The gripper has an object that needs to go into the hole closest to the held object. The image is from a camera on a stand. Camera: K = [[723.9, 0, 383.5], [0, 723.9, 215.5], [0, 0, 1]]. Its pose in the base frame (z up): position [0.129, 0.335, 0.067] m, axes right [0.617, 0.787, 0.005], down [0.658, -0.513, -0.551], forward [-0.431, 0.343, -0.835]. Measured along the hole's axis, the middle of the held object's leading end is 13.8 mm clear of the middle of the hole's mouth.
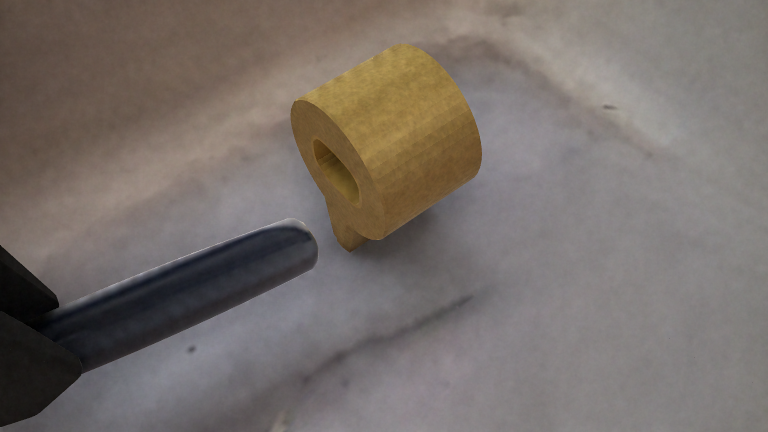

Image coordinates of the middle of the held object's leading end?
x=313, y=238

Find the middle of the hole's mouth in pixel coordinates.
x=335, y=171

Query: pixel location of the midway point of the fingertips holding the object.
x=48, y=354

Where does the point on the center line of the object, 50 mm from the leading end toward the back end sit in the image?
x=82, y=336

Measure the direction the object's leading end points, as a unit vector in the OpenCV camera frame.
[0.86, -0.37, 0.35]

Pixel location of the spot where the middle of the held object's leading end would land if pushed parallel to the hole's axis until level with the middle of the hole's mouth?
x=363, y=206

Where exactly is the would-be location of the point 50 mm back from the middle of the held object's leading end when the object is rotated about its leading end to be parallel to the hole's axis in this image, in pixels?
x=102, y=372

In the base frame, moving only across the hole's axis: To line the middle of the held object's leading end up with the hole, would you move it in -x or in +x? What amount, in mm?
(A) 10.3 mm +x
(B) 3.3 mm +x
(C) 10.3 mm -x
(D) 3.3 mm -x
C

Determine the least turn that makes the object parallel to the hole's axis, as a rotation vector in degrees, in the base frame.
[5, 0, 8]

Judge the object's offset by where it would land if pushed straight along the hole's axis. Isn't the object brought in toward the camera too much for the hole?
Yes

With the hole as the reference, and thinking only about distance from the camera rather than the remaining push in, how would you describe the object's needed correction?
Further from the camera

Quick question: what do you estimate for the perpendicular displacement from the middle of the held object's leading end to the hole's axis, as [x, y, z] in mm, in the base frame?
[-10.3, 0.0, 2.0]

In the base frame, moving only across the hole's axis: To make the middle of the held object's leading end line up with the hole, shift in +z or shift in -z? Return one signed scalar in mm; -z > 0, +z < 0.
-2.0

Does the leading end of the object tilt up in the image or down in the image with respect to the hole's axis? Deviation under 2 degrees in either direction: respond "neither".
Down
